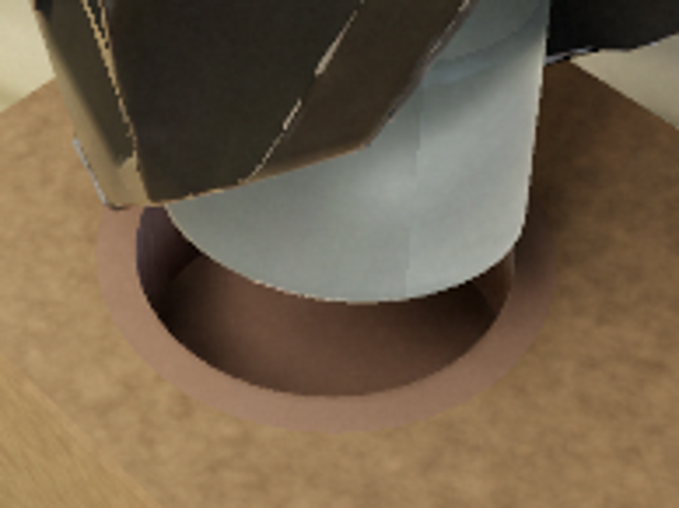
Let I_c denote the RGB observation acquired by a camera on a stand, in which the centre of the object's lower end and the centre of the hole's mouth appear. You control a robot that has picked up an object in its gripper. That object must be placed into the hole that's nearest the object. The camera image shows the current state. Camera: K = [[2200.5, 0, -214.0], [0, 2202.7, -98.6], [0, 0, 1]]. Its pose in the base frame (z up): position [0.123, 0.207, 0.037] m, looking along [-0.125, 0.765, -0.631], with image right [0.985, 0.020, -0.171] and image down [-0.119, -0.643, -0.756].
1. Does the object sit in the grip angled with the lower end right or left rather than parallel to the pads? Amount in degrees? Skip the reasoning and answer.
0 degrees
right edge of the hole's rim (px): (513, 249)
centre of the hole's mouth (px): (320, 246)
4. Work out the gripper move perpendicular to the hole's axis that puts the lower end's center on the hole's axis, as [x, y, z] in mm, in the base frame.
[-1.0, 1.5, 0.0]
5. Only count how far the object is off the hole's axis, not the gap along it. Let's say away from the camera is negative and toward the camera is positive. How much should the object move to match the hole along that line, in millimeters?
-1 mm
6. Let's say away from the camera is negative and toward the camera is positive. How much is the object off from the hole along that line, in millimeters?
+1 mm
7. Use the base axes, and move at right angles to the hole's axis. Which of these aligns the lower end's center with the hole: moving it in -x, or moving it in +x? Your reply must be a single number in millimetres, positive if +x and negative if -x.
-1
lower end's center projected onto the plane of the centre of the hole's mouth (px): (340, 262)
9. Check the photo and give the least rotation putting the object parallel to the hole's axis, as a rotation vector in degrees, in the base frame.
[11, -6, 0]
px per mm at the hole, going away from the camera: 12.0
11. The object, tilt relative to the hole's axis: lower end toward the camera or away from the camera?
toward
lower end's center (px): (338, 194)
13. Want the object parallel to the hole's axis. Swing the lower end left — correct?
no
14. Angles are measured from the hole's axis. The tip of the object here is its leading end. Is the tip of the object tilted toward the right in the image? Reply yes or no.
no
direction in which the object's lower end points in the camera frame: [0.07, 0.87, 0.48]
